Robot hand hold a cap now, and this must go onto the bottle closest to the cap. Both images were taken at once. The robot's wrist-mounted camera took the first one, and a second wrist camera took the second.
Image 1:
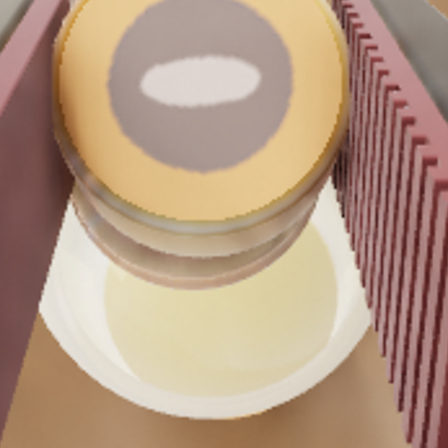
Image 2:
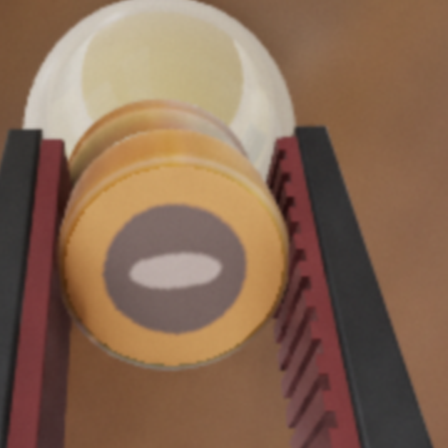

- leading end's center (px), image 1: (202, 119)
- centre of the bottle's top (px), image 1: (191, 150)
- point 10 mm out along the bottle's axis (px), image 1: (187, 127)
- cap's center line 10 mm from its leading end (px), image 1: (200, 92)
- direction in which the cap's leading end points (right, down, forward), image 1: [0.01, 0.09, 1.00]
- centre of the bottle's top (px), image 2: (160, 204)
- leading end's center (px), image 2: (171, 231)
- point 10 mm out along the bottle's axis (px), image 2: (159, 225)
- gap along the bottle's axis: 12.9 mm
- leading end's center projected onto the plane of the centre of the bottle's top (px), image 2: (170, 203)
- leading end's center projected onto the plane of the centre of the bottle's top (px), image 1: (206, 149)
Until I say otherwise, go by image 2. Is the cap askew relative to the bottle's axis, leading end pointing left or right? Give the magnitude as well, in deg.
2° left
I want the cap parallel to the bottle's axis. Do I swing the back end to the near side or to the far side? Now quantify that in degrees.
1° to the near side
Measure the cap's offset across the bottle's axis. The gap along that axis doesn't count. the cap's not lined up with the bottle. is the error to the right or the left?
to the right
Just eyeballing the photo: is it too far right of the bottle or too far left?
It's too far right.
